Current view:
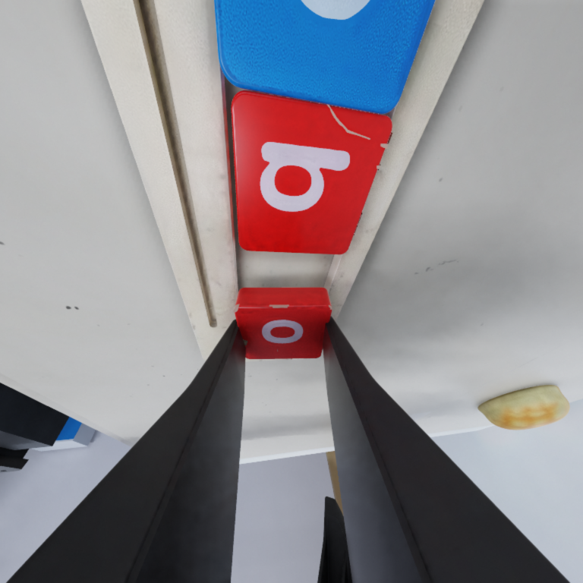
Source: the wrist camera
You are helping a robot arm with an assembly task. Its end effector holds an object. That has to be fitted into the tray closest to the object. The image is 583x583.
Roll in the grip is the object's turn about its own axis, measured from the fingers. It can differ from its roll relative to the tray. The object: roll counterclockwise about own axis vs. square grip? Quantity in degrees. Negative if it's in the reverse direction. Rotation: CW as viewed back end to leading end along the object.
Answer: -3
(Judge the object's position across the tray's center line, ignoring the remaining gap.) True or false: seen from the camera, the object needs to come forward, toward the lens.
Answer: False
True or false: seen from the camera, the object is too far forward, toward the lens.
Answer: True
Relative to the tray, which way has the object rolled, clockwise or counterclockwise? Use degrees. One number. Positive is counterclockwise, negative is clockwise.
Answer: 6
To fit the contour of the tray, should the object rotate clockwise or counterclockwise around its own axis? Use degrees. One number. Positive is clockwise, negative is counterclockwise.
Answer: 6
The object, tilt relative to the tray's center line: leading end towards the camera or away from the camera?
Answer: Away
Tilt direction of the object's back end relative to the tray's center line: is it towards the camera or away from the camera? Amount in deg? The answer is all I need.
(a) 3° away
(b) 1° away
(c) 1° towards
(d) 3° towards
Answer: d
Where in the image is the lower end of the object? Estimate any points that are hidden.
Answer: (283, 317)
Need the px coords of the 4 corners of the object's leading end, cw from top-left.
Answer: (237, 286), (328, 286), (317, 339), (247, 340)
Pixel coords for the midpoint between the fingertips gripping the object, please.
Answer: (286, 329)
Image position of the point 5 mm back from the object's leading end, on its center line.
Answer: (283, 327)
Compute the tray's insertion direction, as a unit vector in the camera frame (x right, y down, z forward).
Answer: [-0.12, -0.70, 0.71]
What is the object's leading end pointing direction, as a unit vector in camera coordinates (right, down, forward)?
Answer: [-0.04, -0.67, 0.74]
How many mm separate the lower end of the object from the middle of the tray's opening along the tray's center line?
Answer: 2.8 mm
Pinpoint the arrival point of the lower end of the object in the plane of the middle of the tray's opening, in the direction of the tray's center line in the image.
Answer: (282, 311)
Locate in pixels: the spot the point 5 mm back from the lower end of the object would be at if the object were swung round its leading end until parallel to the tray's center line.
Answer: (284, 327)
